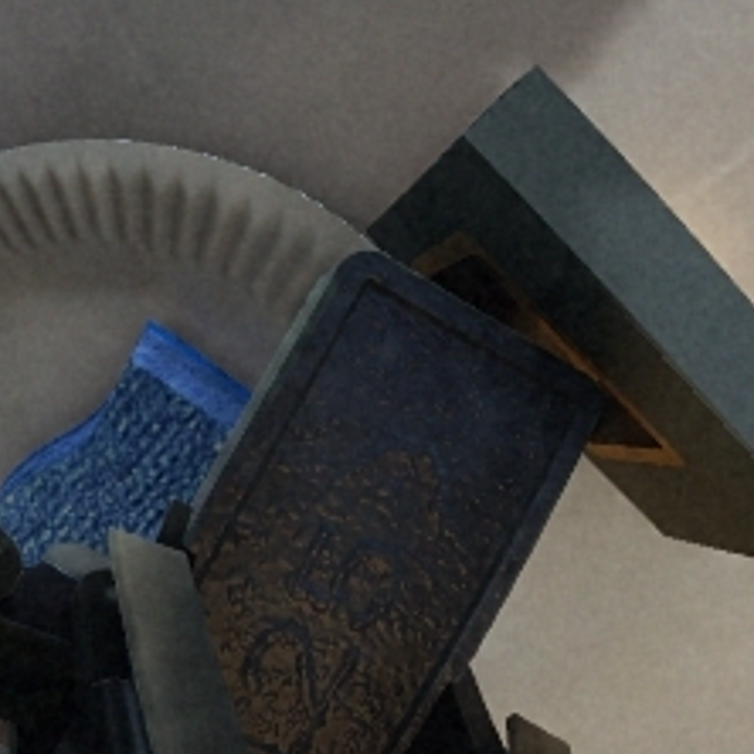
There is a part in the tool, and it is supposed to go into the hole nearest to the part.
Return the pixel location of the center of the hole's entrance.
[540, 359]
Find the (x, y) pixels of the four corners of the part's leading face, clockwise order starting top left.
[336, 264], [366, 240], [609, 383], [538, 382]
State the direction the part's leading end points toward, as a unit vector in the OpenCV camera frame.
[0.48, -0.84, 0.25]
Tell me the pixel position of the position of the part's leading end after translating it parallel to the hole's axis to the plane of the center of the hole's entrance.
[494, 288]
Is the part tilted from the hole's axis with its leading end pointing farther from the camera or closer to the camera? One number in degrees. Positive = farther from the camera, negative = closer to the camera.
-6
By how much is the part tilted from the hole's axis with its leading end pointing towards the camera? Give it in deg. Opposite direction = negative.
6
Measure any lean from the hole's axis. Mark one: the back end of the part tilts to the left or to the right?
right
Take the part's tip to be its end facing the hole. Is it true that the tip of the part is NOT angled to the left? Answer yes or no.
no
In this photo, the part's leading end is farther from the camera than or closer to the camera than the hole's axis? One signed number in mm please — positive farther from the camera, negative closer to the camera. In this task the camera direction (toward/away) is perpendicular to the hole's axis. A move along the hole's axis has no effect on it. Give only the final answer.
-12.9
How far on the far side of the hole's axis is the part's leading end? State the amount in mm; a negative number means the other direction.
-12.9
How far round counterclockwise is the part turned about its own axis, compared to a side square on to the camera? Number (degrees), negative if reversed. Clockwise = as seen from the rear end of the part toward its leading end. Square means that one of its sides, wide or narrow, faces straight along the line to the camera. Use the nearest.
-14
